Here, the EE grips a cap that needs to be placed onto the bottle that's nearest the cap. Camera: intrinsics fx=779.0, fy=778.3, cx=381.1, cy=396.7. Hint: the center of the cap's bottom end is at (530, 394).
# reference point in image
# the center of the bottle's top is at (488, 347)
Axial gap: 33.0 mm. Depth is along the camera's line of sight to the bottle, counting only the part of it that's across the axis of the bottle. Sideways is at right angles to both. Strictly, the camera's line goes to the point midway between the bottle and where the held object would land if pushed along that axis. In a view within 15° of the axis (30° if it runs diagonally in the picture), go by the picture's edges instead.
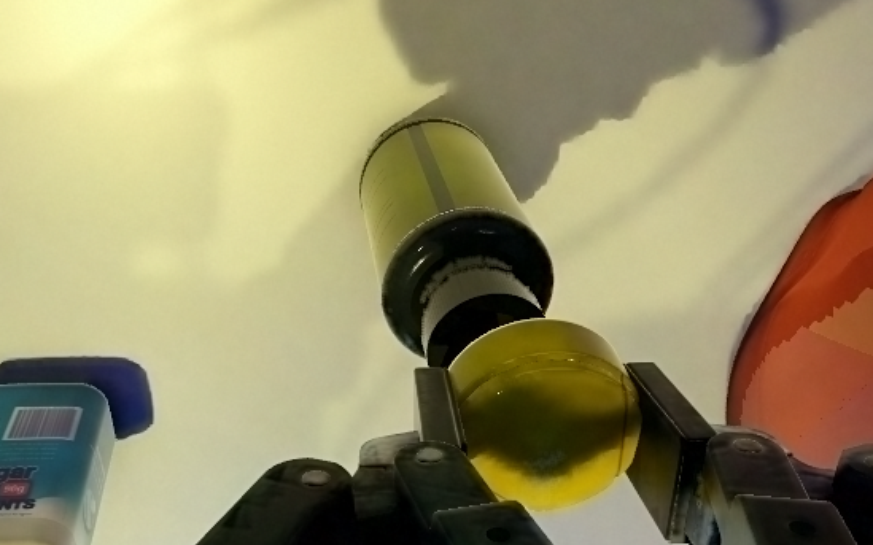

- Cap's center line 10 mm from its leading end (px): (539, 425)
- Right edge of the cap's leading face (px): (621, 364)
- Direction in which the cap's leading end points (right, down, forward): [-0.03, -0.64, 0.77]
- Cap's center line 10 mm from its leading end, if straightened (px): (543, 424)
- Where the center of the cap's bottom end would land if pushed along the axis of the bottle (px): (497, 313)
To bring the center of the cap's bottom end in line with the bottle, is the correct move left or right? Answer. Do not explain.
Left
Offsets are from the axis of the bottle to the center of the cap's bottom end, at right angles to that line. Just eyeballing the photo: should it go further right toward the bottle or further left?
It should go further left.
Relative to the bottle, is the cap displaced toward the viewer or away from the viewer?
Toward the viewer
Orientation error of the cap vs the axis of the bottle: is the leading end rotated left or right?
Right
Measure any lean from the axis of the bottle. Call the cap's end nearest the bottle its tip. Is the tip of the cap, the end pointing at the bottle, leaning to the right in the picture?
Yes
